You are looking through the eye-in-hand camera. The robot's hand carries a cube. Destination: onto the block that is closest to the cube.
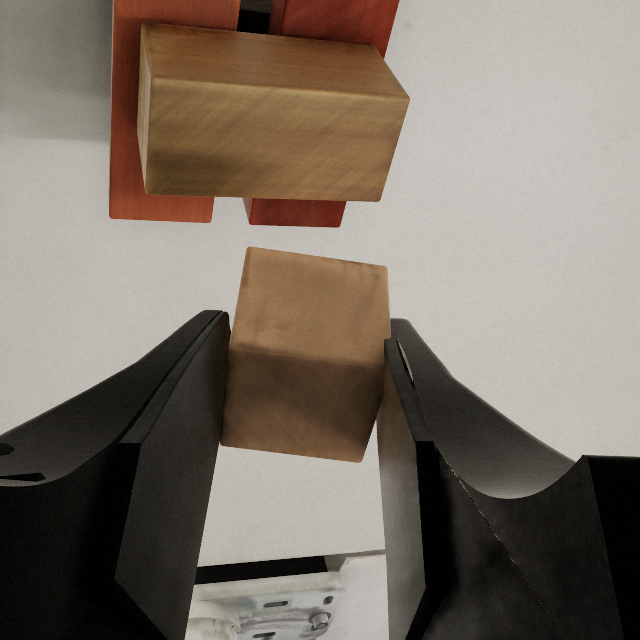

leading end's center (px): (308, 306)
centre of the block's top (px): (278, 147)
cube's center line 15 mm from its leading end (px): (304, 356)
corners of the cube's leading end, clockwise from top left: (246, 243), (388, 264), (361, 361), (236, 344)
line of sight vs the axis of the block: 32°
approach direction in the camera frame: [-0.23, -0.68, 0.70]
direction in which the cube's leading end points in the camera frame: [0.04, -0.68, 0.73]
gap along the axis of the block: 34.1 mm
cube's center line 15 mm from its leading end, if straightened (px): (324, 355)
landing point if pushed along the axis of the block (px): (278, 215)

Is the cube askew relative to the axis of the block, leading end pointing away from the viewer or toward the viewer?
away

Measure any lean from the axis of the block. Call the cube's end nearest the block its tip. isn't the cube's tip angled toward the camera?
no

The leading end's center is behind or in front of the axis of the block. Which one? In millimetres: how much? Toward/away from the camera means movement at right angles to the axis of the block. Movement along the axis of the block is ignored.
18.4 mm behind

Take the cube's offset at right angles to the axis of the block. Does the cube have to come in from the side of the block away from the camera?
Yes

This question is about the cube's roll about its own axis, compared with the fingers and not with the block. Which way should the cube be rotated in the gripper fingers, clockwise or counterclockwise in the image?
Counterclockwise

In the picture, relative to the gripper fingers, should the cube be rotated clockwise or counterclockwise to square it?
It should be rotated counterclockwise.

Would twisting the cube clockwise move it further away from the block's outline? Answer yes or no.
No

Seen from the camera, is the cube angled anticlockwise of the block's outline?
Yes

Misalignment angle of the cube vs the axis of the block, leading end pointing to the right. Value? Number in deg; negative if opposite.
+15

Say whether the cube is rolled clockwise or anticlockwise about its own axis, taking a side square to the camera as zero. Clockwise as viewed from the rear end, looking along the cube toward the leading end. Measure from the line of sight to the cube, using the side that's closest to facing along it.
clockwise
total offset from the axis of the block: 19.2 mm
